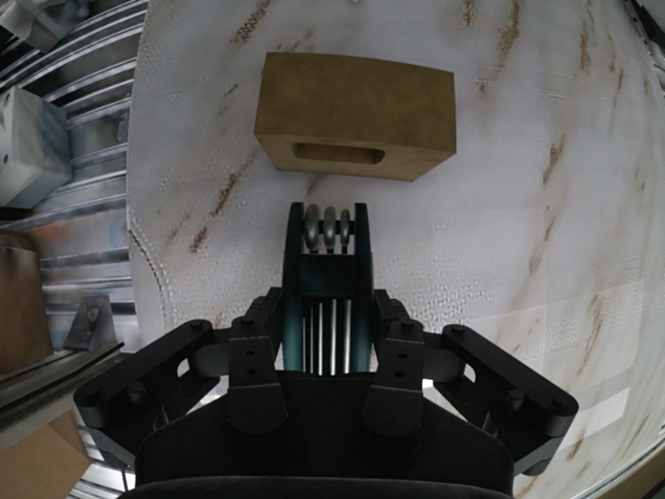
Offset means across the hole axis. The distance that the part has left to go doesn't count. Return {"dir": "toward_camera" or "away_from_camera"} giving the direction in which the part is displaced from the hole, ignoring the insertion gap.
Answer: {"dir": "toward_camera"}
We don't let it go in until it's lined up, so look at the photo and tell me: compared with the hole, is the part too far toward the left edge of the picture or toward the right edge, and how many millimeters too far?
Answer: Toward the left edge, 2.4 mm
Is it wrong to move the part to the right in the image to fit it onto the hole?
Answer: No
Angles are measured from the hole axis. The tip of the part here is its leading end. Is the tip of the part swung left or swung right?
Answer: It's swung left.
